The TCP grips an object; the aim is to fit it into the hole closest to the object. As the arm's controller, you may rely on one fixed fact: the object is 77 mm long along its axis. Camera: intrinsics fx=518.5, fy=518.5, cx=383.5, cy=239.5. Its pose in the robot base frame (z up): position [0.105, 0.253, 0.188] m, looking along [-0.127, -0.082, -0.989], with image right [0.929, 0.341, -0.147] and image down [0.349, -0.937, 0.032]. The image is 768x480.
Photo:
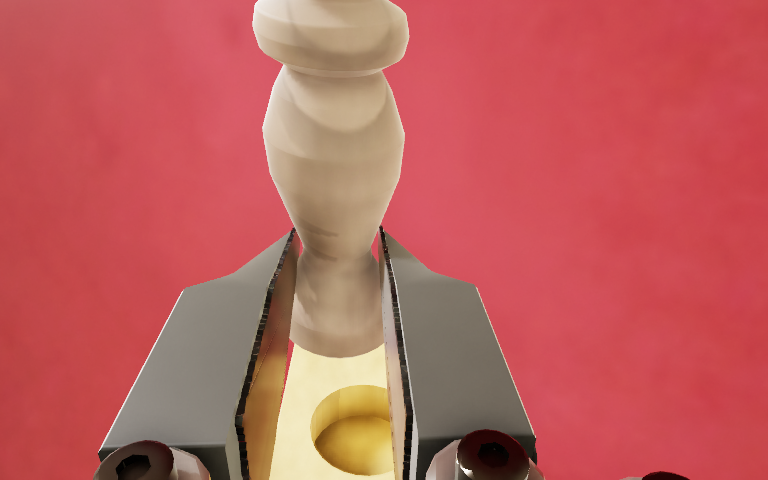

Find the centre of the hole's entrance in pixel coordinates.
(365, 426)

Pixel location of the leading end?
(338, 324)

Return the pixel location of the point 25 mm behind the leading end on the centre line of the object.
(342, 229)

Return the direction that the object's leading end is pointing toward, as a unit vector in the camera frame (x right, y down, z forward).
[-0.08, 0.80, 0.60]

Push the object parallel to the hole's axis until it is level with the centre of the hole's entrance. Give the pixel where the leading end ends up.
(336, 404)

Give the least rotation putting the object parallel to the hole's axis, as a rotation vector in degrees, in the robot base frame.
[1, 0, 0]

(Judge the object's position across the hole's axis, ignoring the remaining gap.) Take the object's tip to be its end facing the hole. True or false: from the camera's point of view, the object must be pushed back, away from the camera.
False

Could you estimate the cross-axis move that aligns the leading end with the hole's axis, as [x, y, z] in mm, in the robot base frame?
[8.5, -0.8, 3.1]

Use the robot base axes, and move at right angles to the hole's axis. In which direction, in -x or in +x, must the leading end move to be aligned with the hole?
+x

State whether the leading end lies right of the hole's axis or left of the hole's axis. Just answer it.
left

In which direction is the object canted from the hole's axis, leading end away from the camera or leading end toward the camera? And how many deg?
0°

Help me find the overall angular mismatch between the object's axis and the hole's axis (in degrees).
1°
